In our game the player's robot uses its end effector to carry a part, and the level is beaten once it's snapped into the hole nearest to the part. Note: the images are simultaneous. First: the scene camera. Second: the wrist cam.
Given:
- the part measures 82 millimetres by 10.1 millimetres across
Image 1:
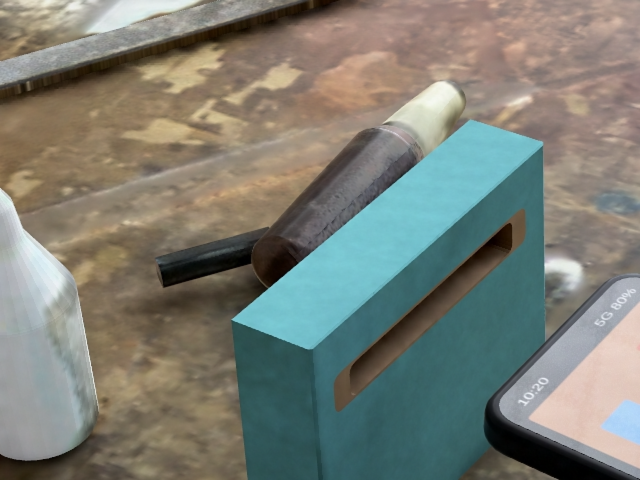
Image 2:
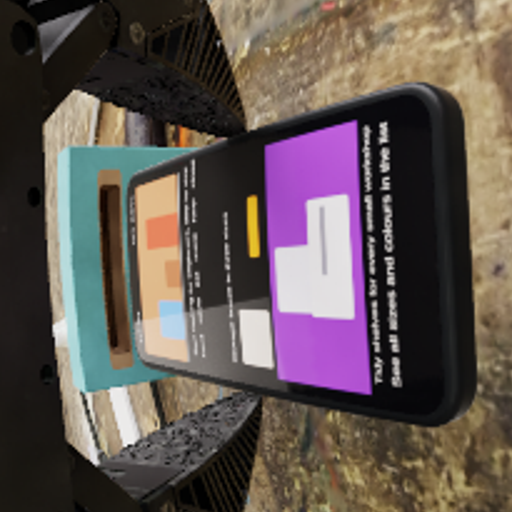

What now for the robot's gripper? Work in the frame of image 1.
Swing the part's back end 3° toward the top of the picture and 4° toward the viewer, pivoting on its leading end. Then push it straight in.
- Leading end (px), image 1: (547, 348)
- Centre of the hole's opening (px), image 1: (434, 305)
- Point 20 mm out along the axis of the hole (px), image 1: (494, 327)
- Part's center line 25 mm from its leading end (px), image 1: (627, 382)
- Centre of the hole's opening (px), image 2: (113, 269)
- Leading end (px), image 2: (137, 270)
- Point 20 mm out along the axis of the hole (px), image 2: (125, 269)
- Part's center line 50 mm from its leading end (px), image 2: (191, 267)
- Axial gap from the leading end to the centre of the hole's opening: 37.4 mm
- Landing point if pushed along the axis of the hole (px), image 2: (113, 270)
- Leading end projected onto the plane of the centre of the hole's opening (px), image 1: (433, 306)
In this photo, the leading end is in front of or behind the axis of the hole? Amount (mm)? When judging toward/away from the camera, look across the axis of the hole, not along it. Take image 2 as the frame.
Behind, 0.1 mm
